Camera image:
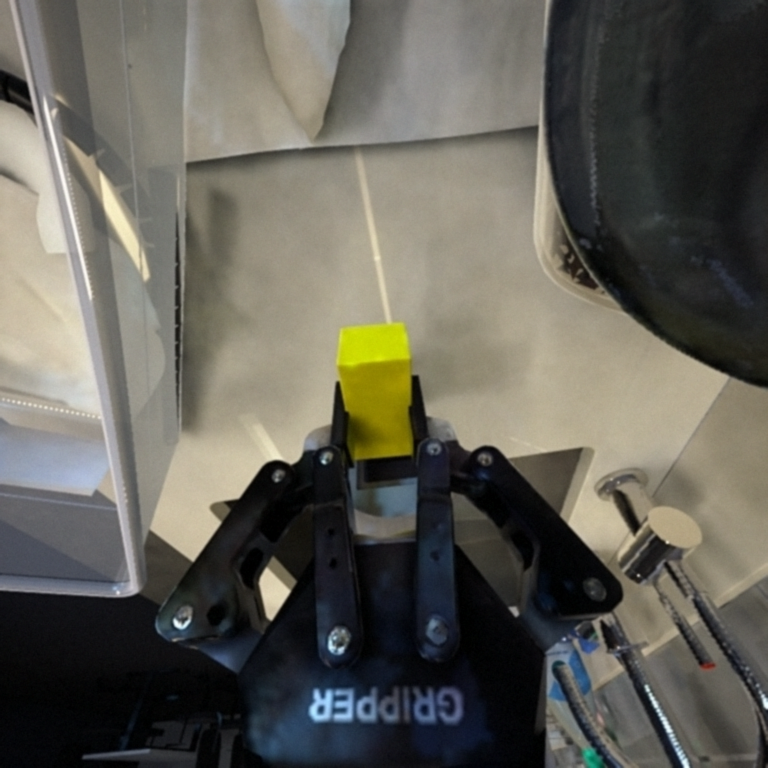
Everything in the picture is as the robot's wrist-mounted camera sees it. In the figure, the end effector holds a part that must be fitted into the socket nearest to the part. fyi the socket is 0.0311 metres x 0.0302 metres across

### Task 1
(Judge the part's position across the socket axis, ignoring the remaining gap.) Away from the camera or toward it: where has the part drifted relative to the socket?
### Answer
Away from it

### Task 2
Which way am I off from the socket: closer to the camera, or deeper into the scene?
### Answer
Deeper into the scene.

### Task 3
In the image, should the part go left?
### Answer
No

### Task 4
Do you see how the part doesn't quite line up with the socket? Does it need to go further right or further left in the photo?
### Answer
It needs to go further right.
